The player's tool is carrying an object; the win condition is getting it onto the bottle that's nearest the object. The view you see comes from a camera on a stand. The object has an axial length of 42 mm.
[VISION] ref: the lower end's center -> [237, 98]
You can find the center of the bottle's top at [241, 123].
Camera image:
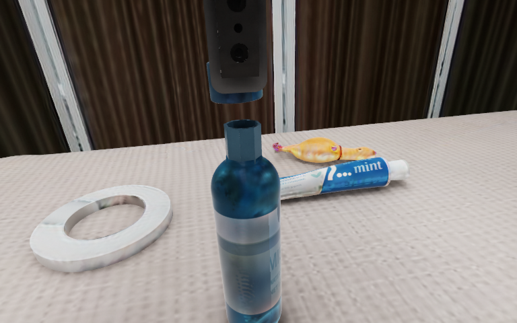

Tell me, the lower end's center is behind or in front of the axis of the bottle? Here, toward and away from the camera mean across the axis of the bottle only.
in front

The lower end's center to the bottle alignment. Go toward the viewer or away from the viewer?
away

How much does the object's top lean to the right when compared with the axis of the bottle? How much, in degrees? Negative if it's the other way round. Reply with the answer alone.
-1

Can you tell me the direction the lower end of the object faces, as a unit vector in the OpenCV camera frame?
[0.05, 0.92, 0.39]

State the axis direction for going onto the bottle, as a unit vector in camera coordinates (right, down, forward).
[0.04, 0.92, 0.40]

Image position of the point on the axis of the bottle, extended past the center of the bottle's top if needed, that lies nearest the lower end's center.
[240, 95]

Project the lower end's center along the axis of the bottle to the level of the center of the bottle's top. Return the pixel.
[239, 127]
